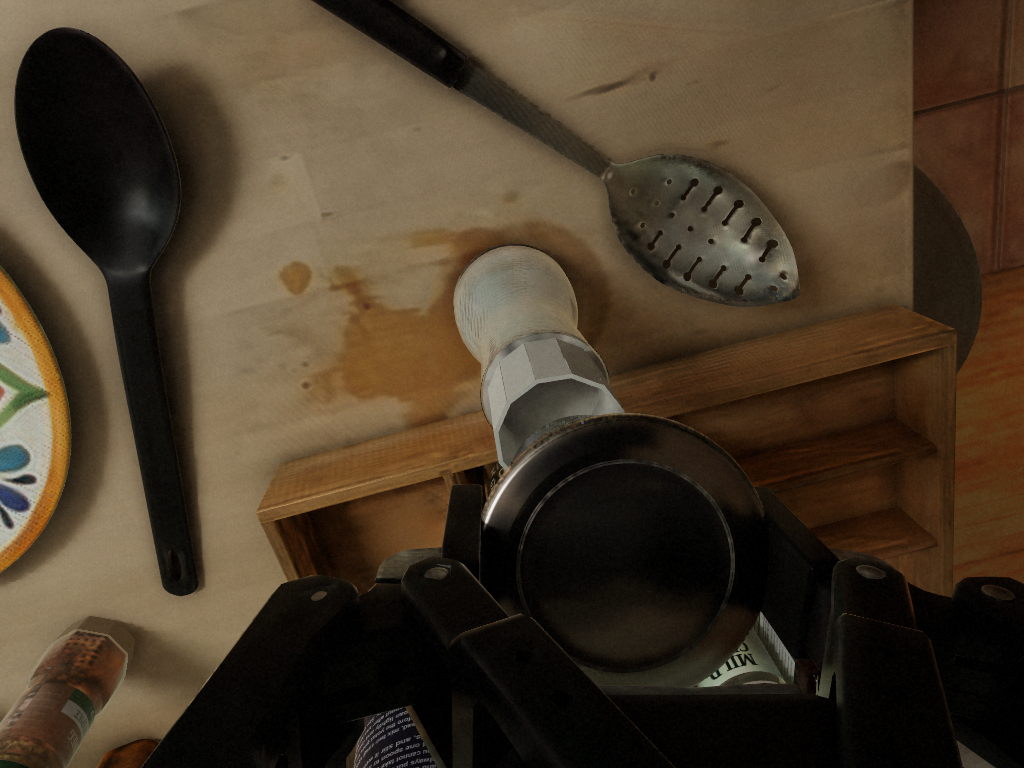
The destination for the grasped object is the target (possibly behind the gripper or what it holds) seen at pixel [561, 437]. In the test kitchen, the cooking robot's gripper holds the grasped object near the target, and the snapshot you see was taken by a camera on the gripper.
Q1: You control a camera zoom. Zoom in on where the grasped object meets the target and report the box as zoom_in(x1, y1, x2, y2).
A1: zoom_in(300, 250, 780, 730)
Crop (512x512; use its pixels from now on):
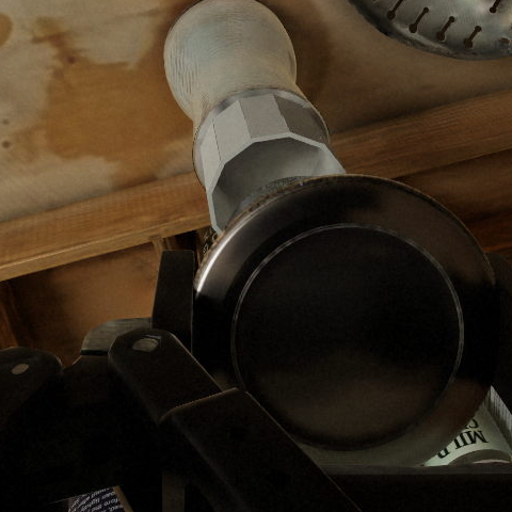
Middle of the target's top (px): [278, 199]
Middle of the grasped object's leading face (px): [301, 258]
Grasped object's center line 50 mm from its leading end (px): [336, 318]
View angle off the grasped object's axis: 17°
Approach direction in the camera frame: [-0.09, -0.37, 0.93]
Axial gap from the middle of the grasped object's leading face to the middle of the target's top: 11 mm
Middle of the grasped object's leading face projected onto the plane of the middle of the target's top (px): [295, 240]
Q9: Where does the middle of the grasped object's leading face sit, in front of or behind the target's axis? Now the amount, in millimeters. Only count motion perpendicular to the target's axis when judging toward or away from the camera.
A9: Behind, 15 mm
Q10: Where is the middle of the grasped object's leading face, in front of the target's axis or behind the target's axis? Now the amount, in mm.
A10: Behind, 15 mm
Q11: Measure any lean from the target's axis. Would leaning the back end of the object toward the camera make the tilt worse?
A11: Yes
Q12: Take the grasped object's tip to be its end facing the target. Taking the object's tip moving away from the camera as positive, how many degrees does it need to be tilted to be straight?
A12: -16°
